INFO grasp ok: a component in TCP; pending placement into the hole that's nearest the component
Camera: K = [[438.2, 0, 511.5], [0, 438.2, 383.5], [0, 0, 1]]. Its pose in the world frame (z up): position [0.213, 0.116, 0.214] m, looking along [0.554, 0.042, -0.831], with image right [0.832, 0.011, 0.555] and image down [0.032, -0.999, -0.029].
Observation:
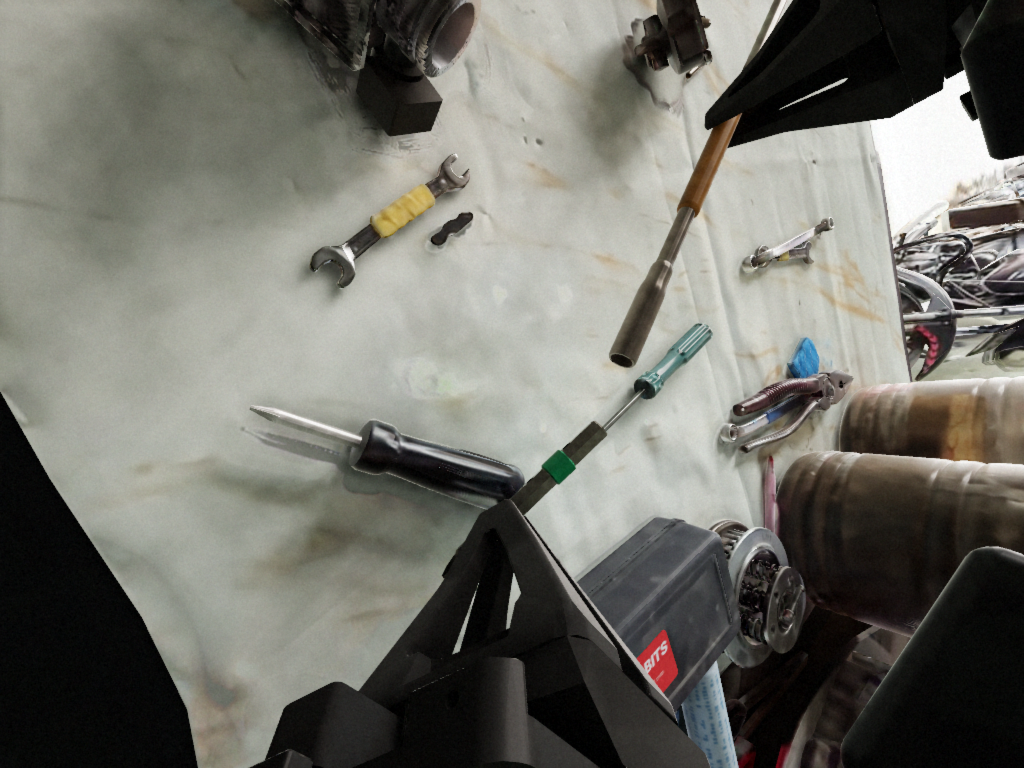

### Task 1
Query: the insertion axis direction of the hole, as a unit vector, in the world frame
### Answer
[0.51, 0.86, 0.02]

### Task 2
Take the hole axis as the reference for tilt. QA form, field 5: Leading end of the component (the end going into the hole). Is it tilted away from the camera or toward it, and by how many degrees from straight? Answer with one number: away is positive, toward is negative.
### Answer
-4°

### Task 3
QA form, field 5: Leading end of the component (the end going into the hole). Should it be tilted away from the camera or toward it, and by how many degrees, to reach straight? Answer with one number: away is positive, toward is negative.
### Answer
4°

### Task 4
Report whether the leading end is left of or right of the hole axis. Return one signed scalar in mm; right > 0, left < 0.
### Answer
+3.1

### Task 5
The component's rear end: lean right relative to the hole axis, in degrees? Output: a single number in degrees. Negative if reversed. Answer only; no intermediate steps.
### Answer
-22

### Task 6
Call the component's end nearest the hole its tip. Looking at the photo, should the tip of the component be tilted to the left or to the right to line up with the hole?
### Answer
To the left.

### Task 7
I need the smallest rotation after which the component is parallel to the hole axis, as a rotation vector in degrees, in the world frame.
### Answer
[-15, 9, 14]

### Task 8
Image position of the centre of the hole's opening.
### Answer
(621, 360)

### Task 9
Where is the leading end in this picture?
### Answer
(600, 427)

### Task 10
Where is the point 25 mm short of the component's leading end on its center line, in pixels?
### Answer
(555, 469)

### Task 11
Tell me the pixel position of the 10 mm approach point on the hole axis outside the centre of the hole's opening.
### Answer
(612, 380)

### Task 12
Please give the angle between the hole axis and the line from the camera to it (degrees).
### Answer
63

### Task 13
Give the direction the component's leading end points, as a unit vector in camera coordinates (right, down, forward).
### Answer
[0.74, -0.66, 0.15]

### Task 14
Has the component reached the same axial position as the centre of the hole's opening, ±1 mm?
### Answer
No

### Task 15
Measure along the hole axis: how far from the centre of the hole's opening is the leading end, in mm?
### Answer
31.5 mm

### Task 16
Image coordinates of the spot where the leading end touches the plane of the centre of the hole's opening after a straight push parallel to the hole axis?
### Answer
(628, 363)
